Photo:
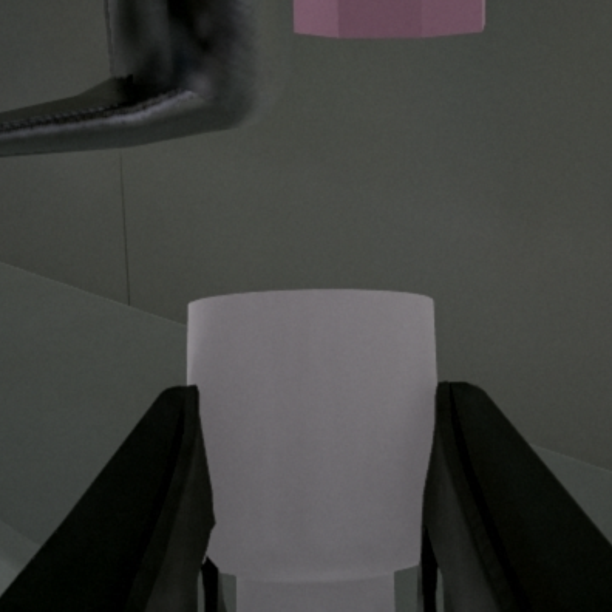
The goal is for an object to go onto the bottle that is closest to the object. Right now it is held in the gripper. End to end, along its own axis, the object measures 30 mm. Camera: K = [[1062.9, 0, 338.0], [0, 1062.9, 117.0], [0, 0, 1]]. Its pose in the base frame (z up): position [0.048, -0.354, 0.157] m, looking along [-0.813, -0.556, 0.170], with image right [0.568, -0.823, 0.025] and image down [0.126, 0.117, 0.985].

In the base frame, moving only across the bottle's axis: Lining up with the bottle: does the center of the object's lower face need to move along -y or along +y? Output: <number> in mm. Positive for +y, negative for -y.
-8.0
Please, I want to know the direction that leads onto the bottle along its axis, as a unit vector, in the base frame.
[0.00, 0.00, -1.00]
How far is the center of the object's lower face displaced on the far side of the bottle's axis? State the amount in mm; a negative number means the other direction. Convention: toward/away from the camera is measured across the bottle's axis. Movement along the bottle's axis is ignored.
-2.0
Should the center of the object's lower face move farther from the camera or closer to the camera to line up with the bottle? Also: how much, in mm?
Farther, 2.0 mm
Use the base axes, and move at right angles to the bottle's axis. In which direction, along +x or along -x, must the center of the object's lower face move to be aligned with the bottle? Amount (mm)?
+x, 3.1 mm
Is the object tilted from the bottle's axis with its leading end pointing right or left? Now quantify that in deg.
0°
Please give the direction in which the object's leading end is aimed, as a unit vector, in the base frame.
[-0.36, -0.25, -0.90]
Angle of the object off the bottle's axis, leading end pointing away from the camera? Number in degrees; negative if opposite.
26
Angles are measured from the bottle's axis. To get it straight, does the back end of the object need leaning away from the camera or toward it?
Away from the camera
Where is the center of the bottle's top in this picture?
(392, 29)
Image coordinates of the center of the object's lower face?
(311, 304)
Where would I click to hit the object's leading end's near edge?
(305, 289)
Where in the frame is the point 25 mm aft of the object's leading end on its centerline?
(315, 583)
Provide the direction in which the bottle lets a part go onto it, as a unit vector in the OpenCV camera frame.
[-0.02, -0.99, -0.17]
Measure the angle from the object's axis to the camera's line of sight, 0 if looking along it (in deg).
84°
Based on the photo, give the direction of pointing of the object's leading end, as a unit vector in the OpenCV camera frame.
[-0.02, -0.96, 0.28]
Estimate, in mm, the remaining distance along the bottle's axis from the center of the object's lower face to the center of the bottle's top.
26.3 mm
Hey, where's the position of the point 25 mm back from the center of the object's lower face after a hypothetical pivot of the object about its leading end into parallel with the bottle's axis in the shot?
(318, 541)
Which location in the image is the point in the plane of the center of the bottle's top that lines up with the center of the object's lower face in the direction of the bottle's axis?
(302, 33)
